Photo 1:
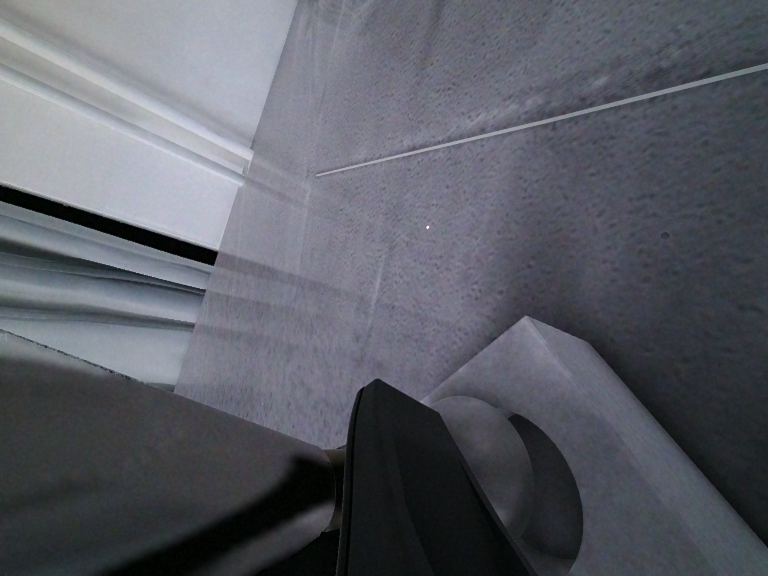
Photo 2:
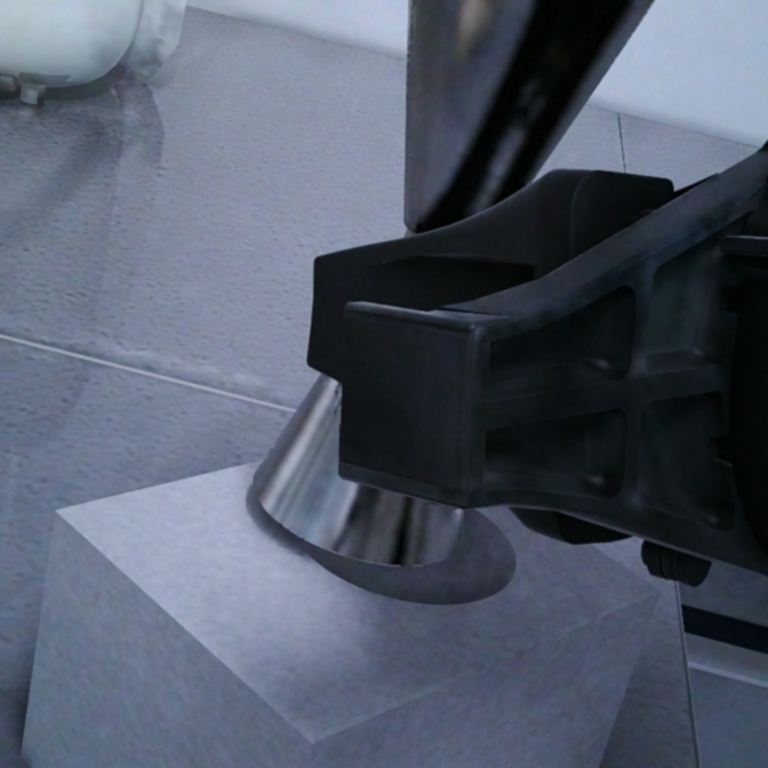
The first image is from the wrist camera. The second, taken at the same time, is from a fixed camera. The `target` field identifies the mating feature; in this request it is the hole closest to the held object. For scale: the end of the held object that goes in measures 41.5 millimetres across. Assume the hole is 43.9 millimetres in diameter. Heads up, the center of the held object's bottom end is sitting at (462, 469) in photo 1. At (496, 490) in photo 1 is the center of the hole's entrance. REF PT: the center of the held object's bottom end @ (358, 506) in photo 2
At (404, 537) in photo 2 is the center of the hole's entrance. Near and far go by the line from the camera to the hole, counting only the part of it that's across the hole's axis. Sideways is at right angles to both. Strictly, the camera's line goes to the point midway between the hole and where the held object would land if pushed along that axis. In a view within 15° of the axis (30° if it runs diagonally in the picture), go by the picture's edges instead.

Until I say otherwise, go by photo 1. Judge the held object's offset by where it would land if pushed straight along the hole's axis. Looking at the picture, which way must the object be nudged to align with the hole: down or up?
Down

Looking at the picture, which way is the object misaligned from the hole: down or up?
Up

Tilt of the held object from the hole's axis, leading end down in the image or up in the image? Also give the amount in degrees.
0°

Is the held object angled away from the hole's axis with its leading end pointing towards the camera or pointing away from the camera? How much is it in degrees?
away, 5°

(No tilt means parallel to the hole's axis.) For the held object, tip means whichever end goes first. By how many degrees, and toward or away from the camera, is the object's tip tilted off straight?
5 degrees, away from the camera.

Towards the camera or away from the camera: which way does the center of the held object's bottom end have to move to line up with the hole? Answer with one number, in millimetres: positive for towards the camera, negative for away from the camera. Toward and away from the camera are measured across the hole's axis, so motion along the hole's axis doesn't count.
7

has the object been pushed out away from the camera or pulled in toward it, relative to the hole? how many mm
pushed out away from the camera, 7 mm
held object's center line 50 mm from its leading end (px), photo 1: (332, 487)
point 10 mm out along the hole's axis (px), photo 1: (477, 495)
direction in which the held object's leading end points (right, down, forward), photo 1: [0.66, 0.29, 0.69]
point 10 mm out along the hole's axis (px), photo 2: (415, 491)
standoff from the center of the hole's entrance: 3 mm
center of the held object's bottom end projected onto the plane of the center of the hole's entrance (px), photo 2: (354, 521)
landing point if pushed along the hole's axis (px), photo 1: (468, 468)
